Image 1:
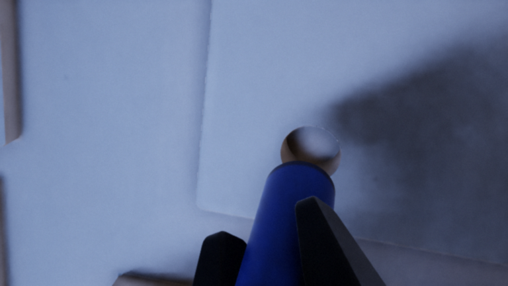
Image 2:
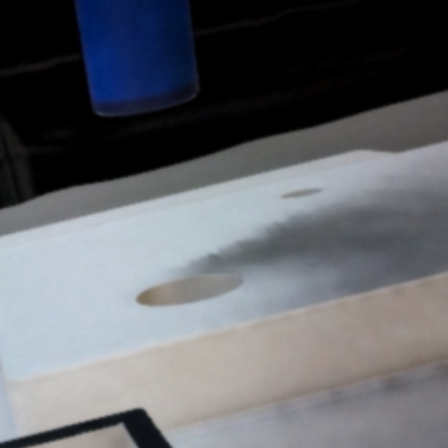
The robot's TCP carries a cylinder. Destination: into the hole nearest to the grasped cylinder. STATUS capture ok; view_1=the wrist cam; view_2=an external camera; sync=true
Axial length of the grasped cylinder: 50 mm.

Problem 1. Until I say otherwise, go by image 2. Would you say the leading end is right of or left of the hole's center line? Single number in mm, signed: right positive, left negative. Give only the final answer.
-1
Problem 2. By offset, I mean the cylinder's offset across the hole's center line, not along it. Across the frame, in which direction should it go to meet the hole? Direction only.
right
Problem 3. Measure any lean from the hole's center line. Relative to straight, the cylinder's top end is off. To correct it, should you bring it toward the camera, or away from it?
away
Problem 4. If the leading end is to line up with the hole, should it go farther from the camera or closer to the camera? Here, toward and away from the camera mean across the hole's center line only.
closer
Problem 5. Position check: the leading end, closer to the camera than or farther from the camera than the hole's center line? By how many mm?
farther, 2 mm
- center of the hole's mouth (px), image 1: (310, 154)
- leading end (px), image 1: (299, 190)
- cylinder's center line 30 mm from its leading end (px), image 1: (282, 278)
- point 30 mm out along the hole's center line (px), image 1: (301, 201)
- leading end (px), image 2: (146, 102)
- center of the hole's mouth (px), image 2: (188, 288)
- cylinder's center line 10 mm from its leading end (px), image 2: (136, 35)
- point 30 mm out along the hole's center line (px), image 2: (154, 98)
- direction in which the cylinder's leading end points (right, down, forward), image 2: [0.20, 0.90, 0.39]
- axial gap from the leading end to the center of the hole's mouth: 30 mm
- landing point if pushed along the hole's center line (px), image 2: (180, 287)
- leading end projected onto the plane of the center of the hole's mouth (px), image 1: (309, 145)
